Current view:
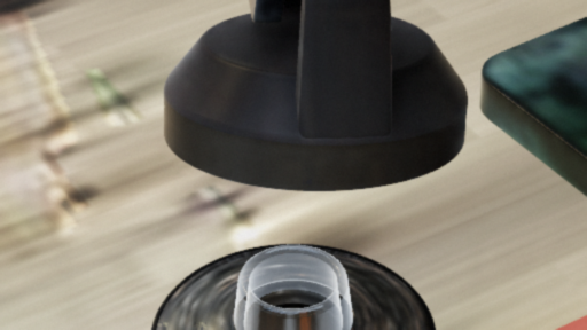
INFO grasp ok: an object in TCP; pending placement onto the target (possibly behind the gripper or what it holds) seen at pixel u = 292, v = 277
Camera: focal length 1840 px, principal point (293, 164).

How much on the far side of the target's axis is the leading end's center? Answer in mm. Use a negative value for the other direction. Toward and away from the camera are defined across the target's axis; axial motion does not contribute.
18.1

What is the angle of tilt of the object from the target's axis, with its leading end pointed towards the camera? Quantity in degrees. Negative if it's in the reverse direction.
15

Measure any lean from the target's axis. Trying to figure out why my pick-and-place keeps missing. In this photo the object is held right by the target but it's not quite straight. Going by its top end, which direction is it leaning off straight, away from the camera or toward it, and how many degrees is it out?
Away from the camera, 15°

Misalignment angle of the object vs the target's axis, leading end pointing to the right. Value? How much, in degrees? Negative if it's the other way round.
-1
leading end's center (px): (314, 133)
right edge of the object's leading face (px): (466, 136)
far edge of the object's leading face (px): (312, 82)
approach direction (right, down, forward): [0.01, 0.80, 0.60]
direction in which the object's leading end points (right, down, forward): [-0.02, 0.93, 0.38]
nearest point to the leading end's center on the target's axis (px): (291, 176)
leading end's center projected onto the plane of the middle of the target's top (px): (314, 233)
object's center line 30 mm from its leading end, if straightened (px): (314, 34)
